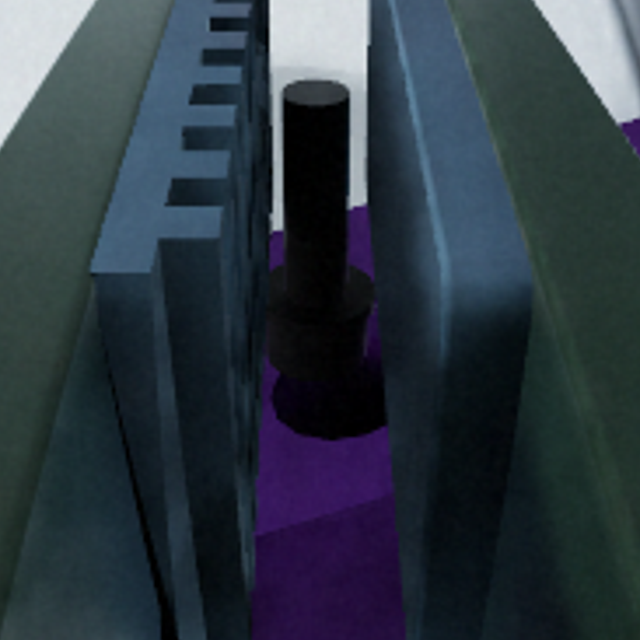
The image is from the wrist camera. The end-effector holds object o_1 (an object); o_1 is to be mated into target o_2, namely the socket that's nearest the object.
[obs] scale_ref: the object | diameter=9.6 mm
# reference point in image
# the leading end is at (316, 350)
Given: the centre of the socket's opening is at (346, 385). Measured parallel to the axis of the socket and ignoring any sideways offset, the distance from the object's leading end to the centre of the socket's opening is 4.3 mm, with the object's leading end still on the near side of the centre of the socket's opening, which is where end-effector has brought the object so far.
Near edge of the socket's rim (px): (360, 436)
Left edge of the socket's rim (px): (271, 404)
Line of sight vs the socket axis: 49 degrees
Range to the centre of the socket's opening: 9.0 cm
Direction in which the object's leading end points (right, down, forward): [-0.01, 0.92, 0.40]
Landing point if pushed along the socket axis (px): (326, 387)
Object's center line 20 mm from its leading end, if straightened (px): (260, 140)
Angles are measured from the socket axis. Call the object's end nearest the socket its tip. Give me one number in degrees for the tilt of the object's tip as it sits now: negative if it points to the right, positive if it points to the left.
+12°
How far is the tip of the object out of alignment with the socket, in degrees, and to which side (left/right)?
12 degrees, left
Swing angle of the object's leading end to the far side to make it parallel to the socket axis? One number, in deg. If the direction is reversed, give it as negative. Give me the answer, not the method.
1
